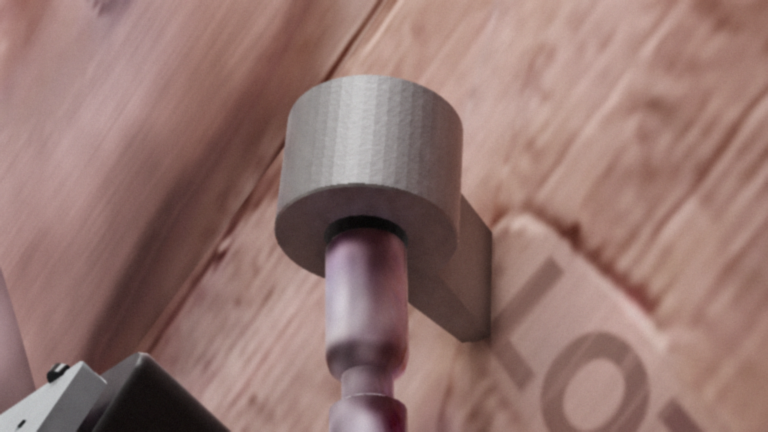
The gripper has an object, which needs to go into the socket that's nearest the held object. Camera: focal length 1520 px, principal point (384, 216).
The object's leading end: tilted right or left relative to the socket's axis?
left
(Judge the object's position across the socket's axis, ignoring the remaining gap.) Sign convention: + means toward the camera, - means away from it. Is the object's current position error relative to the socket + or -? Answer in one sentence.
The error is +.
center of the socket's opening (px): (366, 239)
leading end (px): (365, 247)
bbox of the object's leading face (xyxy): [325, 226, 405, 268]
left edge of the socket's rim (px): (323, 235)
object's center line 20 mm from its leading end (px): (366, 328)
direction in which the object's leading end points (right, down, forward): [-0.01, -0.84, 0.54]
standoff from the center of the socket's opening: 3.5 mm
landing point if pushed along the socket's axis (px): (367, 234)
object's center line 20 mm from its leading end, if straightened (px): (359, 326)
